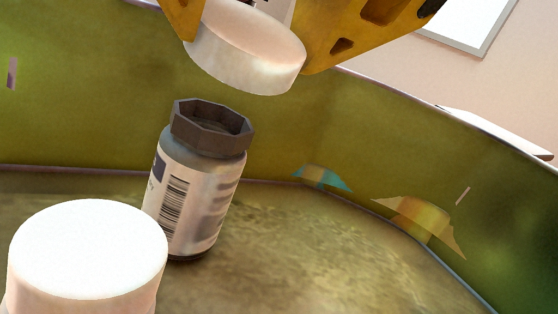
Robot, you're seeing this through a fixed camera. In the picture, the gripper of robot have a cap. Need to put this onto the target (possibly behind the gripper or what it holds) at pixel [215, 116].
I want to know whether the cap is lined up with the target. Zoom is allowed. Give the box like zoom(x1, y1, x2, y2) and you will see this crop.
zoom(120, 10, 330, 220)
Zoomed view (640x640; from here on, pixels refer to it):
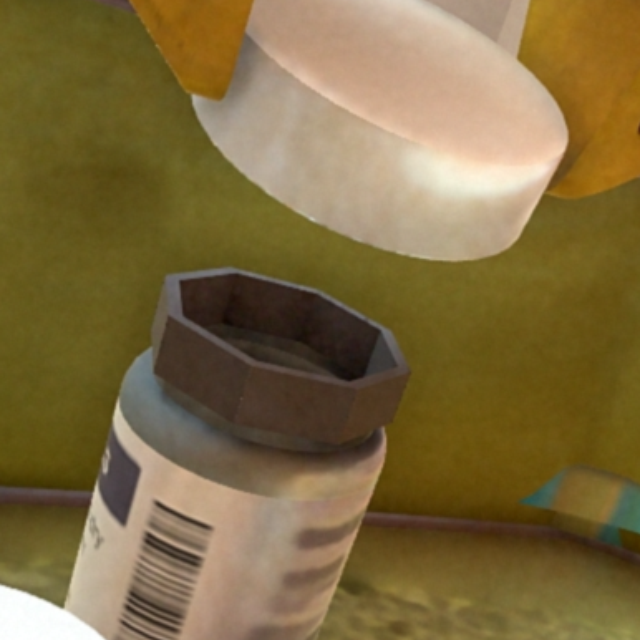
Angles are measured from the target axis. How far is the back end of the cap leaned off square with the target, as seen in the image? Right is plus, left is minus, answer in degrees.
4°
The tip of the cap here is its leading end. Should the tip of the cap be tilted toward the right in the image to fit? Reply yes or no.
yes
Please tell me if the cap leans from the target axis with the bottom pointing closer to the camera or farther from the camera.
Farther
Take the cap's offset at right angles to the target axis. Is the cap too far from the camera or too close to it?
Too close to the camera, by 5 mm.
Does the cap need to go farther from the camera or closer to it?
Farther from the camera, by 5 mm.
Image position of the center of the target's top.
(289, 323)
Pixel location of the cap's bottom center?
(364, 154)
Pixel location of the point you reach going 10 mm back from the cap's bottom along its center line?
(404, 58)
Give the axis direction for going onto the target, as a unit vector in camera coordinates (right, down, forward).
[-0.36, 0.84, 0.40]
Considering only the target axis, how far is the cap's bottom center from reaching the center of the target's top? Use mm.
21 mm
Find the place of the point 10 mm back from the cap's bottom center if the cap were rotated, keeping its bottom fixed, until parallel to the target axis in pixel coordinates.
(399, 49)
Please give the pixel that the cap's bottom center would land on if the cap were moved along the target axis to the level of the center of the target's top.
(300, 347)
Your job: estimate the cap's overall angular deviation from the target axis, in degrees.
14°
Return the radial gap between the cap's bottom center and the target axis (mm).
6 mm
